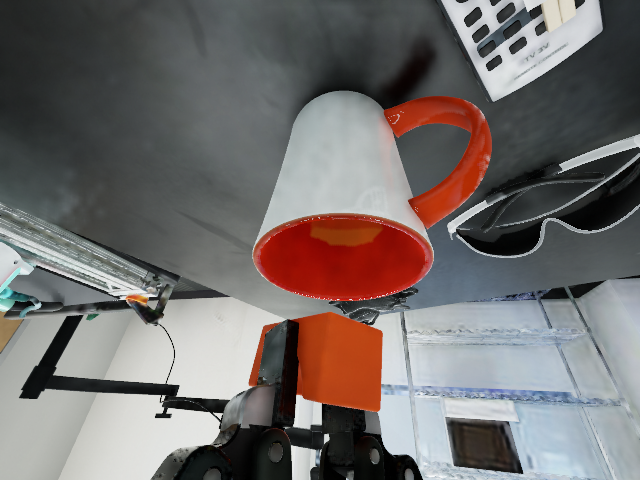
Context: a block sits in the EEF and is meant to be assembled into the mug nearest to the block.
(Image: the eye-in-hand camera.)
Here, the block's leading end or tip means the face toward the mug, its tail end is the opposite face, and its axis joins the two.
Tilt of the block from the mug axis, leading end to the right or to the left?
right
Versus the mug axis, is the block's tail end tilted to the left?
yes
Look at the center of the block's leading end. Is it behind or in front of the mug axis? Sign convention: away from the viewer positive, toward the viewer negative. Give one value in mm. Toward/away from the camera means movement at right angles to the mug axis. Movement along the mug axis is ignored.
9.0
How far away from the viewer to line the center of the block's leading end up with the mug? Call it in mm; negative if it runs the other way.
-9.0
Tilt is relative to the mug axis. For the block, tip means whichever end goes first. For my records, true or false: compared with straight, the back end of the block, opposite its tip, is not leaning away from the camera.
False
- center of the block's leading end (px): (315, 327)
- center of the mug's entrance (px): (340, 270)
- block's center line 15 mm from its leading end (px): (310, 360)
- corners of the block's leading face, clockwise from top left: (262, 324), (330, 310), (384, 330), (306, 337)
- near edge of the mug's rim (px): (346, 219)
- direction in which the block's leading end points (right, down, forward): [0.16, -0.85, 0.51]
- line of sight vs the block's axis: 78 deg
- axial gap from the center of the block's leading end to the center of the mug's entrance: 26.8 mm
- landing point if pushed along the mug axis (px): (318, 277)
